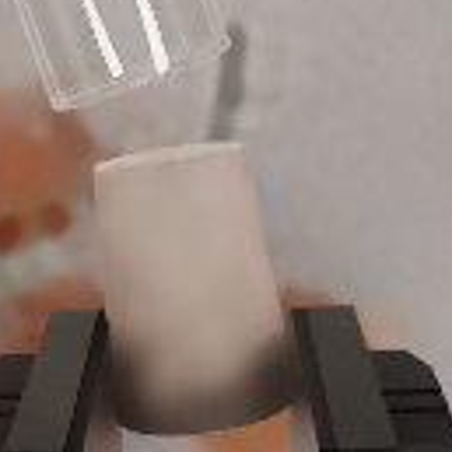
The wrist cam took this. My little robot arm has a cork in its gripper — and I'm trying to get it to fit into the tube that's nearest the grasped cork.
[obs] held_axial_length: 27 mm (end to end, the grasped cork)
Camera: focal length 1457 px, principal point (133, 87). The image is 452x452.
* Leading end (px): (168, 154)
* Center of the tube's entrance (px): (142, 78)
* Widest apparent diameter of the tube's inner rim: 165 px
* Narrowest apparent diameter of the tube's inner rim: 12 px
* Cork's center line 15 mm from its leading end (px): (190, 296)
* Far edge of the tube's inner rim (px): (140, 73)
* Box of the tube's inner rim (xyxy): [65, 50, 220, 107]
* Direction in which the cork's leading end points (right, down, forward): [-0.15, -0.99, -0.06]
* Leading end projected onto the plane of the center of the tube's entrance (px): (141, 79)
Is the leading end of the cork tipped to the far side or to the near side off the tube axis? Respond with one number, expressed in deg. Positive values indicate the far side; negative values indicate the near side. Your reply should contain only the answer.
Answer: +1.1
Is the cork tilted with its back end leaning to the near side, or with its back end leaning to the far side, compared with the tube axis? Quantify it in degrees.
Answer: Near side, 1.1°
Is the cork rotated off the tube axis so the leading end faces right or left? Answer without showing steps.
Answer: Right
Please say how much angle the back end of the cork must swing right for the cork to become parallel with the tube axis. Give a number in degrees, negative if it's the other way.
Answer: +11.1
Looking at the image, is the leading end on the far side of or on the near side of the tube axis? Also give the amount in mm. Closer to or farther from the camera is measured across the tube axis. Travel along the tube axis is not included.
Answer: Can't tell exactly from this view: somewhere between 14.0 mm to the near side and 8.0 mm to the far side. I'd look again from closer, or from another side.
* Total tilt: 11.2°
